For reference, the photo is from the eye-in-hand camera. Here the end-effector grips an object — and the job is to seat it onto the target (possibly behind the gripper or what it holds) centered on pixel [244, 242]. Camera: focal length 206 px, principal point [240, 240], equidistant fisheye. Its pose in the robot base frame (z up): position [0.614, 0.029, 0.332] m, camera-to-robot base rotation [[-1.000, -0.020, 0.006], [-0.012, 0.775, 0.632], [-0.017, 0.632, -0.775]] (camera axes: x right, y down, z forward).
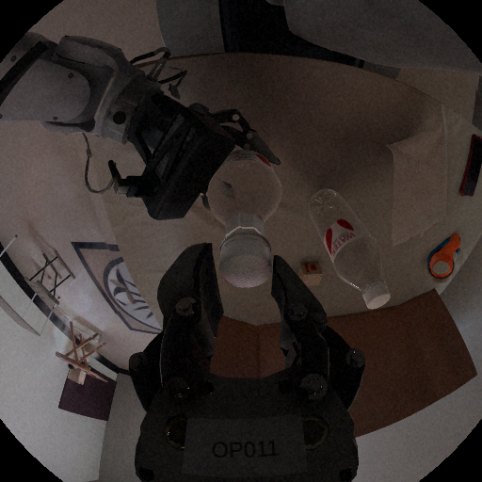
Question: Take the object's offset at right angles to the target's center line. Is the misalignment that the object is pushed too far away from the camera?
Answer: Yes
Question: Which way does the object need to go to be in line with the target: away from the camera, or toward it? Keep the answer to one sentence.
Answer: It needs to go toward the camera.
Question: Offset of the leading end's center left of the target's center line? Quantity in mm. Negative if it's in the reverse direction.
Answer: 0
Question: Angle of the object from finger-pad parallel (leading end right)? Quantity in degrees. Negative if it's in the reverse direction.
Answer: 0.2
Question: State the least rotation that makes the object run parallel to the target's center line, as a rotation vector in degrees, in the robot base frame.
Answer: [2, 0, 0]
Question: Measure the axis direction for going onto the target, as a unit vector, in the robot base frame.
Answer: [0.00, 0.00, -1.00]
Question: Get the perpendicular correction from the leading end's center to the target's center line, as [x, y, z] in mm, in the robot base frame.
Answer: [0.5, -4.9, 0.0]
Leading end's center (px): [245, 250]
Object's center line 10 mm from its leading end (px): [245, 261]
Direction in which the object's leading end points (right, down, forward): [0.01, -0.66, 0.75]
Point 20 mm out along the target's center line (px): [244, 265]
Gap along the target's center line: 2 mm
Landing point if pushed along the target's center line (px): [245, 248]
